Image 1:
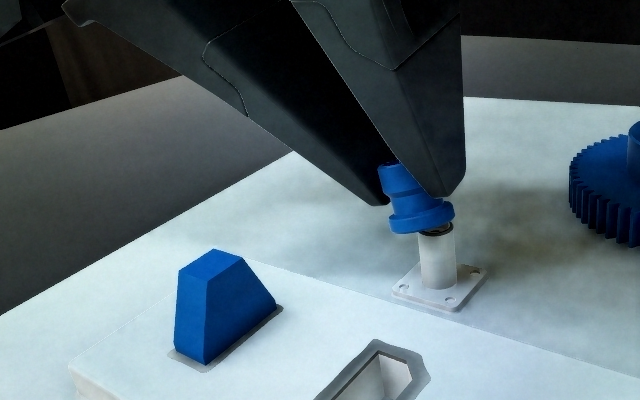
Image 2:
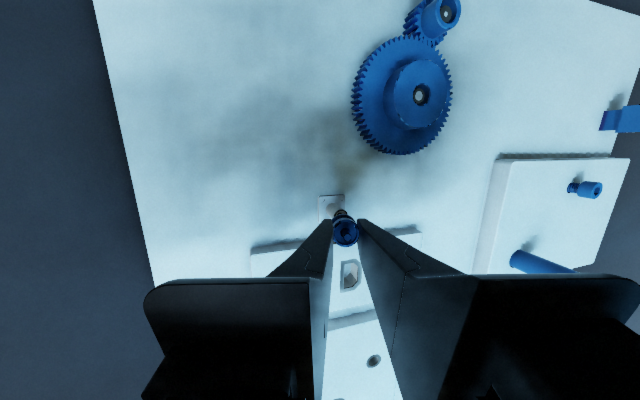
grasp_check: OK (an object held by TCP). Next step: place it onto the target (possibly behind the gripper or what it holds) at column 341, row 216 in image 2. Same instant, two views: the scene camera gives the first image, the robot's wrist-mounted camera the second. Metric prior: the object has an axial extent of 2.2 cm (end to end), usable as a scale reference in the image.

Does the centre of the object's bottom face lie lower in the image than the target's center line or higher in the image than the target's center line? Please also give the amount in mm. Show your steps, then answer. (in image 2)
Leading end at (342, 226), target at (341, 216)
Gap along the axis ≈ 2.8 mm
Pushed straight on, it lands at (340, 225)
Its miss has a component of 8.3 px toward the bottom of the picture
Scale that way ≈ 1.68 px/mm
Offset = 8.3 / 1.68 = 4.9 mm
=> Lower, 4.9 mm
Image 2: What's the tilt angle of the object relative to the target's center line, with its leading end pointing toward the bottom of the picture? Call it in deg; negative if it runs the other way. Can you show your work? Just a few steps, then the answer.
Leading end at (342, 226)
20 mm back along its center line: (347, 236)
If it were straight, that would be at (358, 242)
The difference has a component of 6.5 px toward the top of the picture
At about 2.0 px/mm, that's 6.5 / 2.0 = 3.2 mm
Its tail end leans asin(3.2 / 20) = 9° that way, so its leading end points toward the bottom of the picture
=> +9
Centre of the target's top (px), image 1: (435, 225)
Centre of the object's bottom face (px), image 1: (423, 224)
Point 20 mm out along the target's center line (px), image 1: (428, 145)
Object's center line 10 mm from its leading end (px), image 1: (412, 181)
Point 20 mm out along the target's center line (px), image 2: (356, 230)
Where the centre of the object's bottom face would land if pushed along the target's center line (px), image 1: (424, 235)
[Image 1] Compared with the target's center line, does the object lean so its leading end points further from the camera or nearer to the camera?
Nearer
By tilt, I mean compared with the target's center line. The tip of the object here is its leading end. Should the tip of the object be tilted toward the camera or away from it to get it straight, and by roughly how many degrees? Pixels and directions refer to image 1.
Away from the camera, 17°
